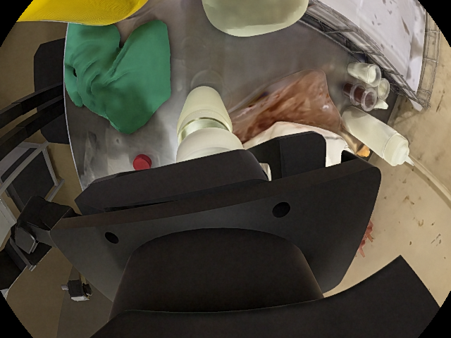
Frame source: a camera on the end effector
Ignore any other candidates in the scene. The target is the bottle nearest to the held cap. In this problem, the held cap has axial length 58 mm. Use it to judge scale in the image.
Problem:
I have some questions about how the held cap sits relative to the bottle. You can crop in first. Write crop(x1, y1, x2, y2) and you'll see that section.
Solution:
crop(140, 80, 260, 200)
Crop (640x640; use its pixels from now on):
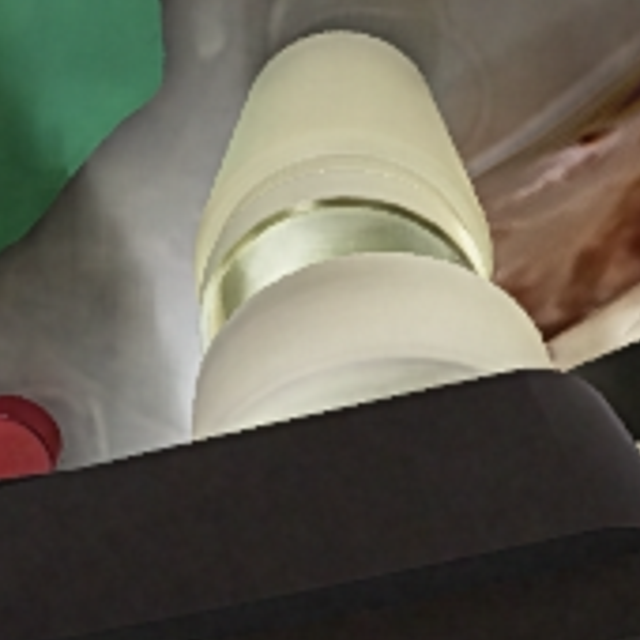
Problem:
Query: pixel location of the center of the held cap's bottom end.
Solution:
(374, 410)
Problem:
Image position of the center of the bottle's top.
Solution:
(345, 336)
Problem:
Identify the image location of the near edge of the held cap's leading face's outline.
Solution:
(368, 251)
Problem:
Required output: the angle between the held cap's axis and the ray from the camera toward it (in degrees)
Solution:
39
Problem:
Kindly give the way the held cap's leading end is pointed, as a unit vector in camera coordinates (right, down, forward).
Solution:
[-0.14, -0.67, 0.73]
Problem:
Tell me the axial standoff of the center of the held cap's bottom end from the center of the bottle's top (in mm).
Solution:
21
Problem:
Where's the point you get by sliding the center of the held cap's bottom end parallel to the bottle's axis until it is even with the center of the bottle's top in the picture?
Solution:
(369, 345)
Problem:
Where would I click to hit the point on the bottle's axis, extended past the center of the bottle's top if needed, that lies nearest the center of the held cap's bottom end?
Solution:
(347, 400)
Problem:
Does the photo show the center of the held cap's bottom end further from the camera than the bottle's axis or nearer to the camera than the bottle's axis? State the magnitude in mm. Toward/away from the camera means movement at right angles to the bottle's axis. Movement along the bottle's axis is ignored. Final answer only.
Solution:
2 mm further
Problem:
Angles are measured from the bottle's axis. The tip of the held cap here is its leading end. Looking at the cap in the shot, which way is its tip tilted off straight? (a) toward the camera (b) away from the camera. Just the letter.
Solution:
a
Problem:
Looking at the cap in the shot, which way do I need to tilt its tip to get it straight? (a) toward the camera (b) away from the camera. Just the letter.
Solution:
b
